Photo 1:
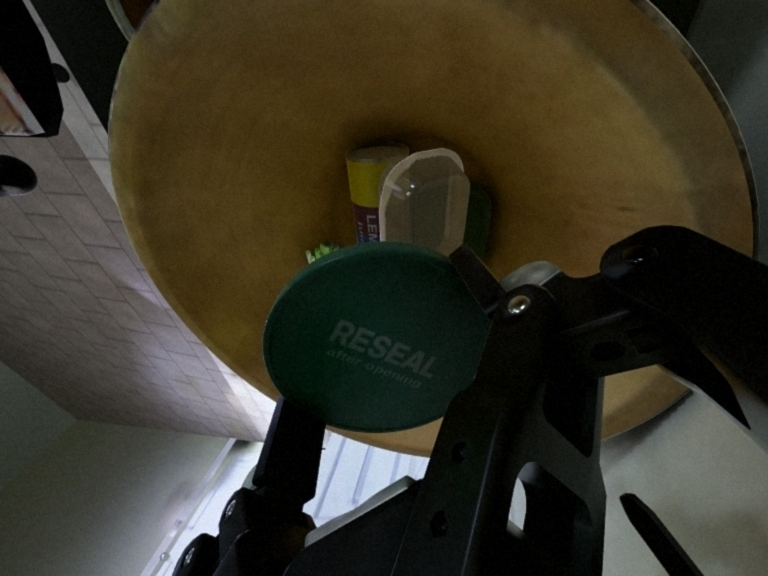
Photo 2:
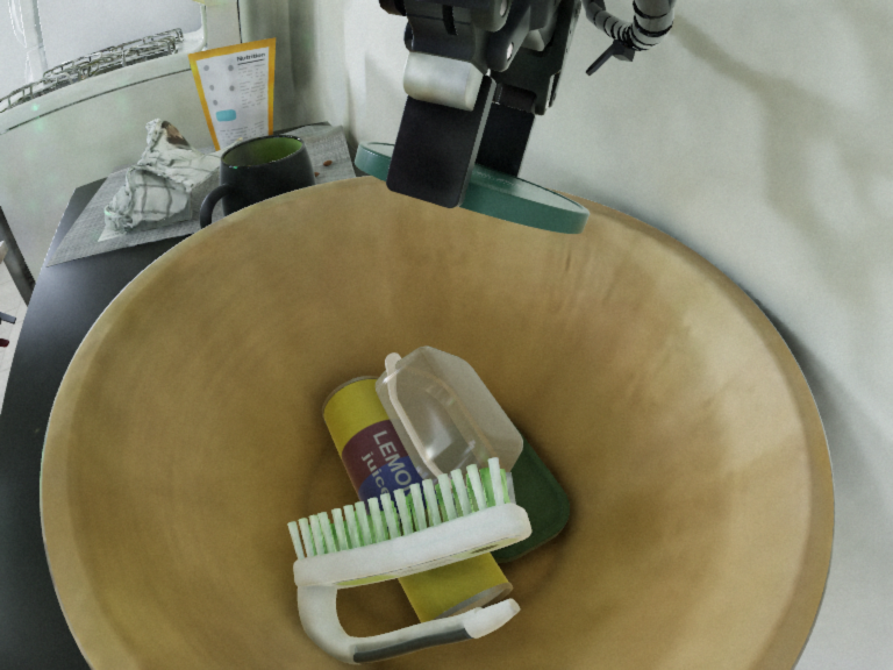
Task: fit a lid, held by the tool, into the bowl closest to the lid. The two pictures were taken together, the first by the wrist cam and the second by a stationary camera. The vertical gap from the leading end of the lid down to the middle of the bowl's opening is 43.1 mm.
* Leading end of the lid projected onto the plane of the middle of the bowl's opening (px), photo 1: [405, 281]

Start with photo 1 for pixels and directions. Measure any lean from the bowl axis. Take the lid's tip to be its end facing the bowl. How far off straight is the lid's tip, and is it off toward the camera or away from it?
15°, away from the camera

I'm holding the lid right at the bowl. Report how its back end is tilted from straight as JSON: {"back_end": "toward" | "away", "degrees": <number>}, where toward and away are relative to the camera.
{"back_end": "toward", "degrees": 15}
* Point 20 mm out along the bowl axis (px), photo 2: [458, 301]
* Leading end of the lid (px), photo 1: [382, 346]
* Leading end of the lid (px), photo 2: [470, 190]
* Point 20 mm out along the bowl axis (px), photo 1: [360, 346]
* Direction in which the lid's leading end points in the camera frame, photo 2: [-0.27, 0.86, 0.43]

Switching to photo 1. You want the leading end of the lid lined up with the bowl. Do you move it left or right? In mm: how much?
9.1 mm left

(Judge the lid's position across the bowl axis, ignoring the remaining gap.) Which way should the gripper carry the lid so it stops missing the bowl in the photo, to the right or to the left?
It should carry it to the left.
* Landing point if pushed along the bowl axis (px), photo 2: [461, 283]
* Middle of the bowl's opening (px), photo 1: [371, 320]
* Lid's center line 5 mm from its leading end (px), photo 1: [383, 354]
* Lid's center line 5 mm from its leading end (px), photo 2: [474, 177]
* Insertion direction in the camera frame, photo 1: [0.26, -0.61, 0.75]

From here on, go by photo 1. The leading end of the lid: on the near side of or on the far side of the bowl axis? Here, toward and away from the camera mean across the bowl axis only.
Near side

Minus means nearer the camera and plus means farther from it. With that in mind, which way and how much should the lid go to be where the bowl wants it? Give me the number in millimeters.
+36.1 mm
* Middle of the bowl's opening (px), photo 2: [454, 344]

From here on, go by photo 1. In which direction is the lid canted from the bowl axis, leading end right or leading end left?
Left

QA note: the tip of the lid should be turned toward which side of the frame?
Right
